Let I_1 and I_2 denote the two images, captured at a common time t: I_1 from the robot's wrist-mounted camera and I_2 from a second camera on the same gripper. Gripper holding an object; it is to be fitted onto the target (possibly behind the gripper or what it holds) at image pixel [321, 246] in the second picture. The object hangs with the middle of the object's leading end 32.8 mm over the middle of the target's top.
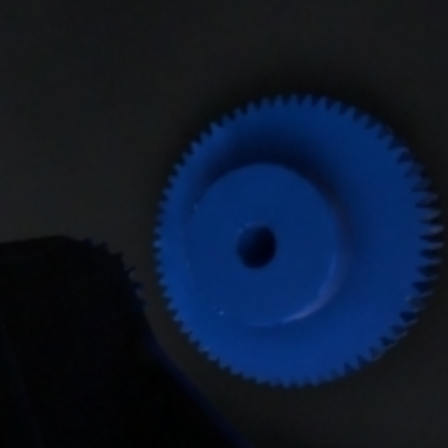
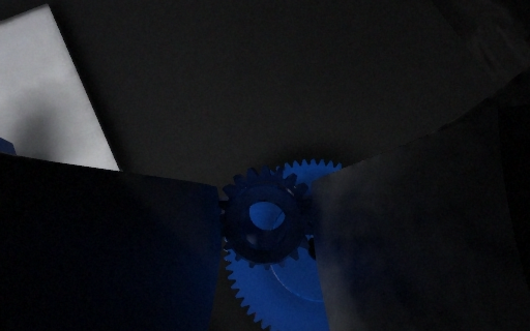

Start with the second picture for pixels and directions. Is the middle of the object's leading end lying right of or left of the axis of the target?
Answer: left
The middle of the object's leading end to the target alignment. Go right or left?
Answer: right
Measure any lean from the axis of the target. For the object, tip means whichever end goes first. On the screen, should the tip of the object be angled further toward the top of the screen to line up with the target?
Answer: No
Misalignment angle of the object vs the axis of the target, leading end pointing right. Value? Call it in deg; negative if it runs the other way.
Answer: +3.9
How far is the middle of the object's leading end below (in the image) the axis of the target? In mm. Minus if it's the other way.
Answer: -6.4
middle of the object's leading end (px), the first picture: x=92, y=297
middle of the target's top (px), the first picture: x=255, y=245
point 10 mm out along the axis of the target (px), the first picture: x=233, y=246
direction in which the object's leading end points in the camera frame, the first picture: [0.47, -0.32, 0.82]
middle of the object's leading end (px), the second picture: x=267, y=212
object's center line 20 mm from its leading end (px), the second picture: x=264, y=224
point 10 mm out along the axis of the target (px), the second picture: x=327, y=244
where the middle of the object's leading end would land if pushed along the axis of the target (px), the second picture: x=263, y=225
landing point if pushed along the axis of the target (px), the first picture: x=183, y=285
